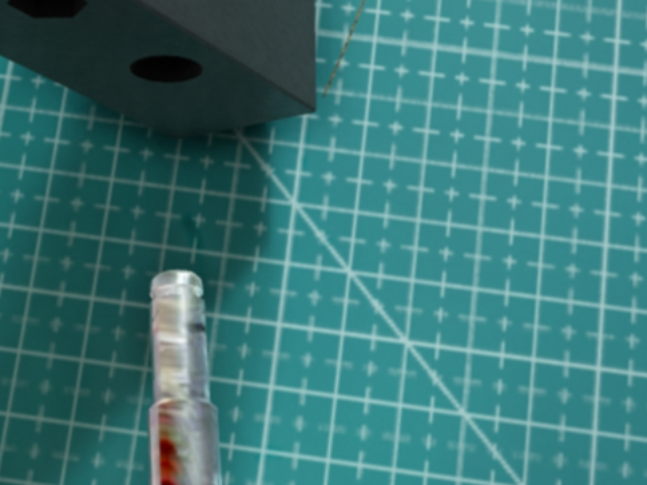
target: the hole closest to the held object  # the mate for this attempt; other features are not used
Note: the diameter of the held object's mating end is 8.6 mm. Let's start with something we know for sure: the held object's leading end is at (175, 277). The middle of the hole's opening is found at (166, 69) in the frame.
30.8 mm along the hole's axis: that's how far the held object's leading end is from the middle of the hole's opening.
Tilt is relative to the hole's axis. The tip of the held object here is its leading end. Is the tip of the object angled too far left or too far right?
Too far left

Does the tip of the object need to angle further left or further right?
Further right

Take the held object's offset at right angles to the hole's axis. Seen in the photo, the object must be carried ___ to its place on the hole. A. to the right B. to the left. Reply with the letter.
B

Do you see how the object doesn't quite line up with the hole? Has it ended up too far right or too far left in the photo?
It's ended up too far right.

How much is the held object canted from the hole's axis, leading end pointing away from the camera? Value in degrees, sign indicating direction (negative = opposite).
10.9

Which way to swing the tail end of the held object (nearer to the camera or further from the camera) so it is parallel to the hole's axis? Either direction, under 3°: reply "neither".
further

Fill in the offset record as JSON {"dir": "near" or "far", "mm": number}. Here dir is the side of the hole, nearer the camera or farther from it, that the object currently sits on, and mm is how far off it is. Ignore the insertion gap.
{"dir": "near", "mm": 5.9}

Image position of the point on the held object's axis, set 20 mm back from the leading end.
(182, 430)

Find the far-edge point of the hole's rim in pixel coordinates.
(166, 82)

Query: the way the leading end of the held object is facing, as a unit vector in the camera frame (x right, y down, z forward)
[-0.05, -0.90, 0.43]

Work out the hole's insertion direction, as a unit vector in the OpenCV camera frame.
[0.01, -0.97, 0.26]

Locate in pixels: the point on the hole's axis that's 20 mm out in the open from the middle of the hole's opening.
(163, 207)

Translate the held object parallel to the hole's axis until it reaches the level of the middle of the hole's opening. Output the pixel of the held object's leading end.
(179, 53)
